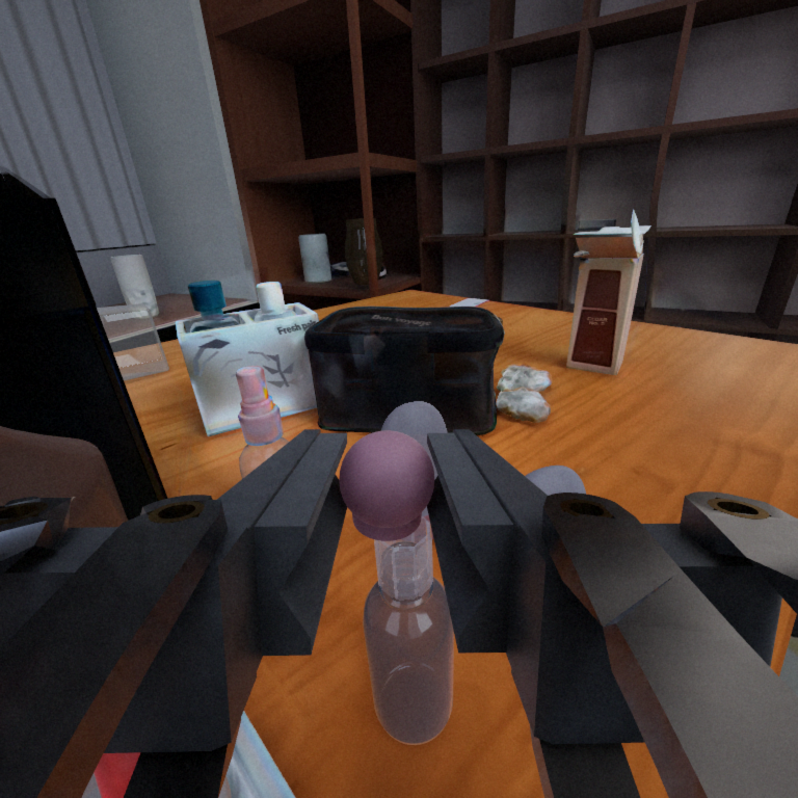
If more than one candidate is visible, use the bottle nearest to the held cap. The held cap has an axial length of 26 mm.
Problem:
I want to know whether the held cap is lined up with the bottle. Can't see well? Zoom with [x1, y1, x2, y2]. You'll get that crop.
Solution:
[270, 380, 540, 650]
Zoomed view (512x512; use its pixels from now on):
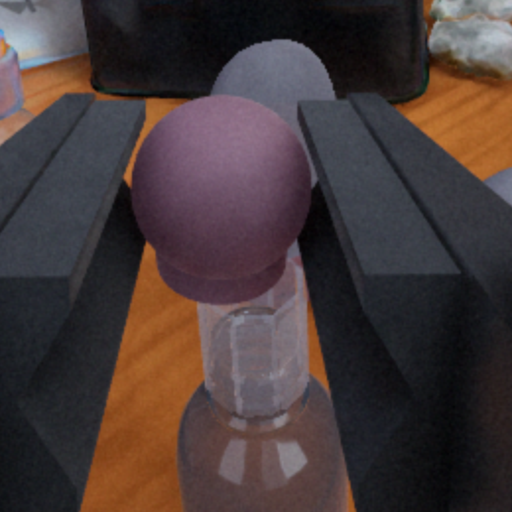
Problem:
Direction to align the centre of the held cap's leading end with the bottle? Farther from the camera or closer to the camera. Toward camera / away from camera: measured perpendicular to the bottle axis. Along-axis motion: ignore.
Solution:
farther
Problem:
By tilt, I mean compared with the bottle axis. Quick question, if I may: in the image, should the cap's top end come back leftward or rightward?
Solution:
It should come back 4° leftward.
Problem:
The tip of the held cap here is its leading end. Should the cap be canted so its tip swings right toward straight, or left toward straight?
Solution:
Right
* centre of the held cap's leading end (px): [221, 258]
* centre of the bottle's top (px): [250, 280]
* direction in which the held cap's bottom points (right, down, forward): [-0.01, 0.91, 0.41]
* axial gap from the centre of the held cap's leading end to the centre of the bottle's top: 11.3 mm
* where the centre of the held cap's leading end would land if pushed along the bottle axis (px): [226, 315]
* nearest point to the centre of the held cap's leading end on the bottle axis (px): [247, 225]
